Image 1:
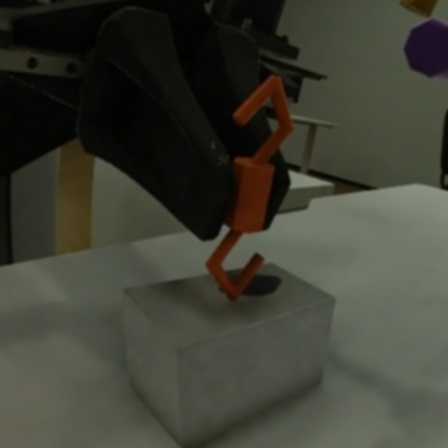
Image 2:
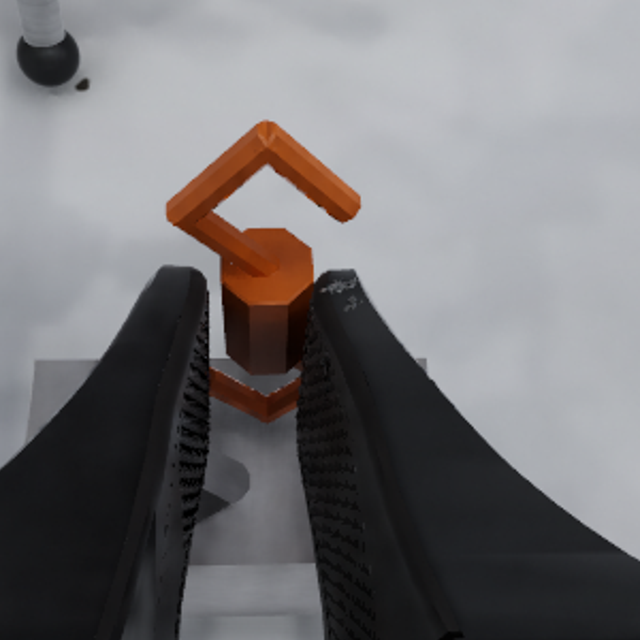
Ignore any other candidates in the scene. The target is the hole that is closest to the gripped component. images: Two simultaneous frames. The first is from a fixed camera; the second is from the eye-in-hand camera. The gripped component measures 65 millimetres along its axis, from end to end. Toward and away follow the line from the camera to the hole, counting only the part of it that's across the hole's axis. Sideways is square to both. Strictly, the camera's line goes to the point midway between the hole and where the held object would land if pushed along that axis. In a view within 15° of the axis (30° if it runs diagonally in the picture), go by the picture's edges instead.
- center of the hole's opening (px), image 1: (251, 284)
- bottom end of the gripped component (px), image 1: (232, 299)
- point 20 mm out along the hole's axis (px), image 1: (258, 228)
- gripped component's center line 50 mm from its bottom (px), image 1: (261, 132)
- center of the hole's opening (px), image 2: (161, 482)
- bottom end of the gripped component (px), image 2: (267, 414)
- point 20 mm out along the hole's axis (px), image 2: (147, 434)
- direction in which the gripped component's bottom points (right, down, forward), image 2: [-0.07, 0.50, 0.86]
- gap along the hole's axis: 2 mm
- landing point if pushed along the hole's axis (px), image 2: (267, 420)
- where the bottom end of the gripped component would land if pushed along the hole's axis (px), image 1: (231, 306)
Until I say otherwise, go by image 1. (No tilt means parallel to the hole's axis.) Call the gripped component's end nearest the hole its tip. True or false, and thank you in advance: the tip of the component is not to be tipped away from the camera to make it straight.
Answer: True
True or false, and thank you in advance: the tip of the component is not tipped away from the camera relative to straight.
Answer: False
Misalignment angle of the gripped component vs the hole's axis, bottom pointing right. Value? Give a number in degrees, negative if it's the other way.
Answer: -2.1
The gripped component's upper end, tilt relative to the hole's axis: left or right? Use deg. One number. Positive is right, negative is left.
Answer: 2.1
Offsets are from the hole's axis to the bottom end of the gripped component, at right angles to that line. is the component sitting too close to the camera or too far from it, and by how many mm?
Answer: too close to the camera, 18 mm
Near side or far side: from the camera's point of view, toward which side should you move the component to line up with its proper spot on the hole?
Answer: Far side
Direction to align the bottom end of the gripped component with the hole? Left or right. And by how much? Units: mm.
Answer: right, 6 mm
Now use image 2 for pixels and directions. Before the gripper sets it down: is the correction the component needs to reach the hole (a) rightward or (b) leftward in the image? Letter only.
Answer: b
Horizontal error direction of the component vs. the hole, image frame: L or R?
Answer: R
